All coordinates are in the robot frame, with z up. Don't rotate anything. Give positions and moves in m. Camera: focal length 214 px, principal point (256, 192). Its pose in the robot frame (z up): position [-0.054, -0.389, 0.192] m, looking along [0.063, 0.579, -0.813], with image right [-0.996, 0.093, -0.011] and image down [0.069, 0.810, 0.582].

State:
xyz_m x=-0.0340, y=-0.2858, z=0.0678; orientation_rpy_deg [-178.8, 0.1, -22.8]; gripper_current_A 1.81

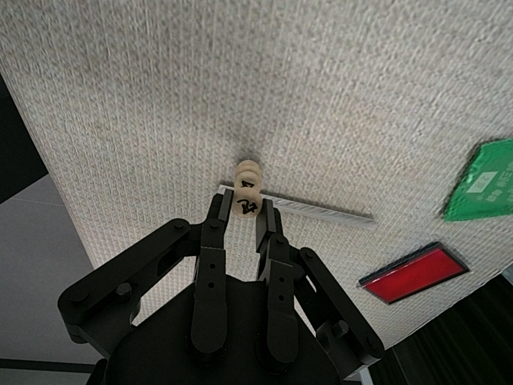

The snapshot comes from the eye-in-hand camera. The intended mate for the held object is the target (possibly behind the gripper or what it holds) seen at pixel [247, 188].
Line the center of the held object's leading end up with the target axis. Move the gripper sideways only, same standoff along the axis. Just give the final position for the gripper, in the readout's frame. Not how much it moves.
x=-0.0331, y=-0.2802, z=0.0678
